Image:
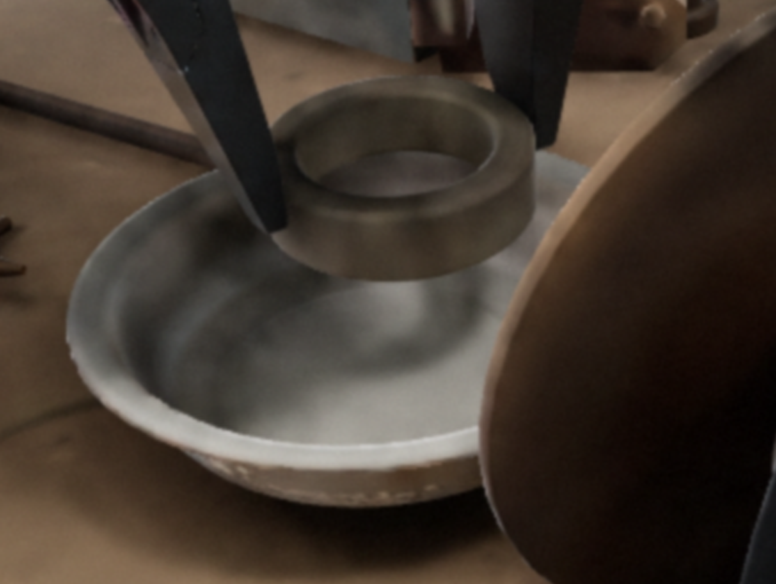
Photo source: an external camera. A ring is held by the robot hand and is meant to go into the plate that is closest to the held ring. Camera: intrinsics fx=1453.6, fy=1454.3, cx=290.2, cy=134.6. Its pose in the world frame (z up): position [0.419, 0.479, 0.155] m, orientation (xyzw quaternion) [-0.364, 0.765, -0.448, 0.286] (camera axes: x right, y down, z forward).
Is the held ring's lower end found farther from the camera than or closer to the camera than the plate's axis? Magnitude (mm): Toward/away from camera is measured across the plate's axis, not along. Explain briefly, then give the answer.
Leading end at x=399, y=204, plate at x=367, y=268
Gap along the axis ≈ 2.6 mm
Pushed straight in, it lands at x=400, y=216
Its miss has a component of 48.3 px farther from the camera
Scale that way ≈ 2.86 px/mm
Offset = 48.3 / 2.86 = 16.9 mm
So: 16.9 mm farther
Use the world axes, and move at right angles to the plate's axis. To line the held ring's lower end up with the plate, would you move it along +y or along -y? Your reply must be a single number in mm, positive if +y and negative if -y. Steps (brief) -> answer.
Move right ≈ -6.7 mm, along [-0.58, -0.81, 0.00]
Move farther from the camera ≈ -16.9 mm, along [0.81, -0.58, 0.00]
y: -6.7 × -0.81 + -16.9 × -0.58 = 15.2 mm
So: 15.2
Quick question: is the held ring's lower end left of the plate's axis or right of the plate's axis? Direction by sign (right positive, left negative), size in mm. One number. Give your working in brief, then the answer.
Leading end at x=399, y=204, plate at x=367, y=268
Gap along the axis ≈ 2.6 mm
Pushed straight in, it lands at x=400, y=216
Its miss has a component of 37.9 px right
Scale that way ≈ 5.64 px/mm
Offset = 37.9 / 5.64 = 6.7 mm
So: 6.7
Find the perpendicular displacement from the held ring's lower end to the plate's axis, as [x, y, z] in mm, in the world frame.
[-9.8, 15.3, 0.0]
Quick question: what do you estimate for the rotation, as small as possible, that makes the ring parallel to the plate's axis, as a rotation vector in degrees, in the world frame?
[2, 3, 0]
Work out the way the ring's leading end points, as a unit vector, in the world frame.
[0.06, -0.04, -1.00]
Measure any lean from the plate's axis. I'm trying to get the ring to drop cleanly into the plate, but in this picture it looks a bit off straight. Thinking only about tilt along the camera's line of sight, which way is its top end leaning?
Toward the camera
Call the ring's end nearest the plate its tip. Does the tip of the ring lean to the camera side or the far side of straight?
It leans to the far side, by 4°.
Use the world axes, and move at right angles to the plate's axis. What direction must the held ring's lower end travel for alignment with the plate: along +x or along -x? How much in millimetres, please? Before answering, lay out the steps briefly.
Move right ≈ -6.7 mm, along [-0.58, -0.81, 0.00]
Move farther from the camera ≈ -16.9 mm, along [0.81, -0.58, 0.00]
x: -6.7 × -0.58 + -16.9 × 0.81 = -9.8 mm
So: 9.8 mm -x
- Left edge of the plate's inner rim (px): x=88, y=293
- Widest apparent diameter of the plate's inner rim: 572 px
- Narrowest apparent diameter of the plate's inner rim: 303 px
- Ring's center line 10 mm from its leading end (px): x=395, y=157
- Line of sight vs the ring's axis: 57°
